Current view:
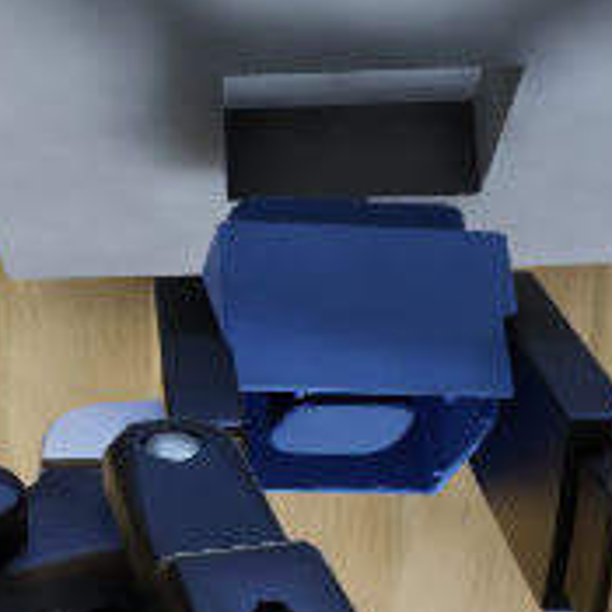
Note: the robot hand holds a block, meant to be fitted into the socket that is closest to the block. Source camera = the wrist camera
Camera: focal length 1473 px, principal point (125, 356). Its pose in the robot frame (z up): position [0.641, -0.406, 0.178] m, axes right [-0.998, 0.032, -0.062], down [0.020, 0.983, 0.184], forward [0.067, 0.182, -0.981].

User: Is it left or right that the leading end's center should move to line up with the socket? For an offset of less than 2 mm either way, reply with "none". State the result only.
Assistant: Right
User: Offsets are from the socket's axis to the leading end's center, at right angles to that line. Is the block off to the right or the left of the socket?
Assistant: It's off to the left.
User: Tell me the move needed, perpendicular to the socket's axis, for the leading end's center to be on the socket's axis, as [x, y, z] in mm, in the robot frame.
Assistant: [-4.9, -0.3, 0.4]
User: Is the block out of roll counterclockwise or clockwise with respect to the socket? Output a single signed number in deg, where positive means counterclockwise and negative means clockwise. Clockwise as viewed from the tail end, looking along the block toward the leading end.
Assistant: -11.4
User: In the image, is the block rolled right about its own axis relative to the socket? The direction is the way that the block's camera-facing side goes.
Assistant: Yes
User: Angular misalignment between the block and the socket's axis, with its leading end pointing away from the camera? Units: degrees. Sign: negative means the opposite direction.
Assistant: +5.6
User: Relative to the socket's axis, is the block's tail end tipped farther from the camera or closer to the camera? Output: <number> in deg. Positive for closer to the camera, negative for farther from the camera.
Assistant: +5.6
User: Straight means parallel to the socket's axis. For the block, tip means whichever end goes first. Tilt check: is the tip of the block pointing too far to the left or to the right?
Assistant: left
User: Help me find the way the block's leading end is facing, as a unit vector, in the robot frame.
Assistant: [0.03, -0.82, -0.58]
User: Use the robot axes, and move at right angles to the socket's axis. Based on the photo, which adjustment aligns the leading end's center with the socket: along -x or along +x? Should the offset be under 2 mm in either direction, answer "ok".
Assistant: -x
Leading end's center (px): (325, 256)
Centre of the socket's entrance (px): (361, 140)
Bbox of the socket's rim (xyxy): [222, 65, 525, 202]
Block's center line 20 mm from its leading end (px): (339, 414)
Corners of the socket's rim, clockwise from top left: (222, 76), (525, 65), (480, 194), (226, 202)
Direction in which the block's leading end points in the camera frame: [-0.02, -0.91, 0.42]
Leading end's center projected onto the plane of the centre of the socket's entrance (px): (320, 143)
